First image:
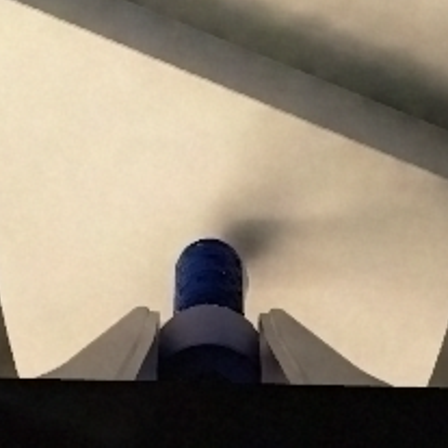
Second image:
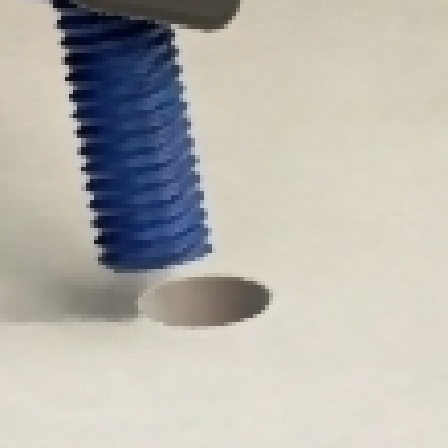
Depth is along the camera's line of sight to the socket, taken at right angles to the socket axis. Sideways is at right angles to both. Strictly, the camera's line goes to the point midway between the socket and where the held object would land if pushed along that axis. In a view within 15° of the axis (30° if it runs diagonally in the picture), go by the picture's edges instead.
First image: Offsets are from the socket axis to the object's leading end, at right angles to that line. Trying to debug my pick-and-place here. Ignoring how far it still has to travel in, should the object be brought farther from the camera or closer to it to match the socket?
Farther
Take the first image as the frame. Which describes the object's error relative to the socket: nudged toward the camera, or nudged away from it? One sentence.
It's nudged toward the camera.
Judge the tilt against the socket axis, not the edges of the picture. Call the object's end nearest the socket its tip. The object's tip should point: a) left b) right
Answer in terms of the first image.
b
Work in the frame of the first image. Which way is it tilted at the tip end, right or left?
left
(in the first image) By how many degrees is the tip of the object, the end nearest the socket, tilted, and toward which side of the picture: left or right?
10° to the left
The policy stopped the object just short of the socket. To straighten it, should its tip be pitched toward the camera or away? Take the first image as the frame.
Its tip should be pitched toward the camera.
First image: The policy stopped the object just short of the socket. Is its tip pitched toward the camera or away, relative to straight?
Its tip is pitched away from the camera.
